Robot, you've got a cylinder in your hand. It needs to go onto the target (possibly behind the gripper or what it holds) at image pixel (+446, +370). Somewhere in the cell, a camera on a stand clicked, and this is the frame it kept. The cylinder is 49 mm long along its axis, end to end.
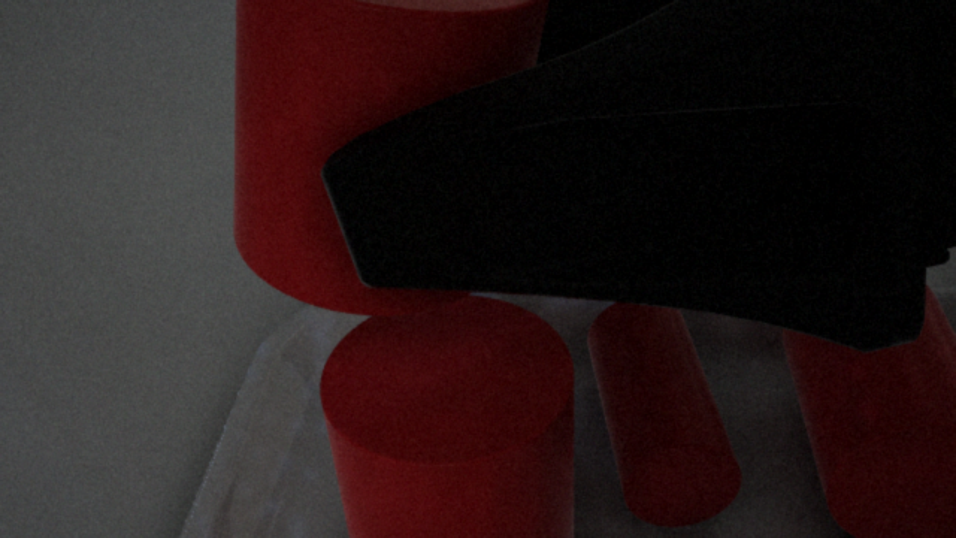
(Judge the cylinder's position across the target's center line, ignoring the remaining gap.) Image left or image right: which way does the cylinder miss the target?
Image left
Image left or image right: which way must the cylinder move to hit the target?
Image right
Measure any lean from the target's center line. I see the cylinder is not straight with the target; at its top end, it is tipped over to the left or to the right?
It is tipped to the right.
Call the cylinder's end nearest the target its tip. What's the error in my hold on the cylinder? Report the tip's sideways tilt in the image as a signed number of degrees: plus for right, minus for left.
-12°
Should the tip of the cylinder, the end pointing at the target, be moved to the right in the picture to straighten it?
Yes
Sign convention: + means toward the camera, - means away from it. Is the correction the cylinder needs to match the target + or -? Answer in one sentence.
The correction is +.
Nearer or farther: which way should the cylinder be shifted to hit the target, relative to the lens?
Nearer
